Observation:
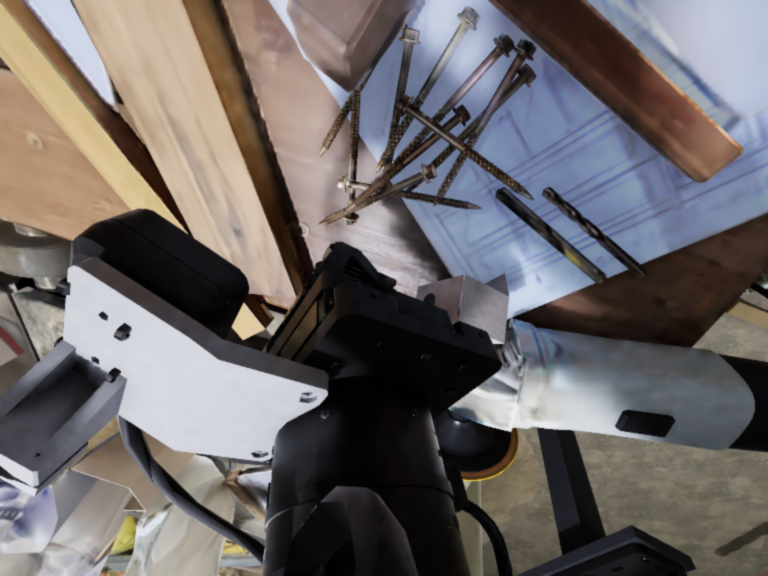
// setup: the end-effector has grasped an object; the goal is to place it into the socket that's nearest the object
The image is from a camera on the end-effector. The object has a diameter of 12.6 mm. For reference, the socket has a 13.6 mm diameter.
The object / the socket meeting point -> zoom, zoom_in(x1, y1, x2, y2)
zoom_in(360, 240, 460, 340)
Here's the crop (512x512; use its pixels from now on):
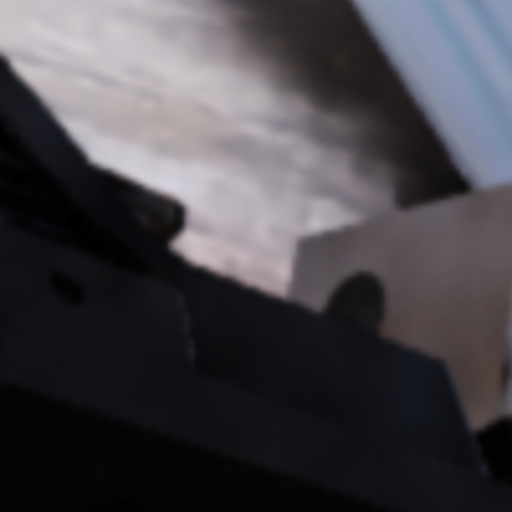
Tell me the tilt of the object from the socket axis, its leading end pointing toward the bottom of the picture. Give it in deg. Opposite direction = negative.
+0.2
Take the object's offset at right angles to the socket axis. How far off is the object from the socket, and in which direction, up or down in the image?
2.1 mm up
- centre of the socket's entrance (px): (350, 320)
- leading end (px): (175, 225)
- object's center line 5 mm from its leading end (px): (141, 210)
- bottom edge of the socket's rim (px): (329, 367)
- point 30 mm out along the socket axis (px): (165, 240)
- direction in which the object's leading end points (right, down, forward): [0.83, 0.36, 0.43]
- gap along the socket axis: 30.2 mm
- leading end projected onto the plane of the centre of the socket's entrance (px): (362, 307)
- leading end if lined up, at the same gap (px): (163, 239)
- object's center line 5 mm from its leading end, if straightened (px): (142, 211)
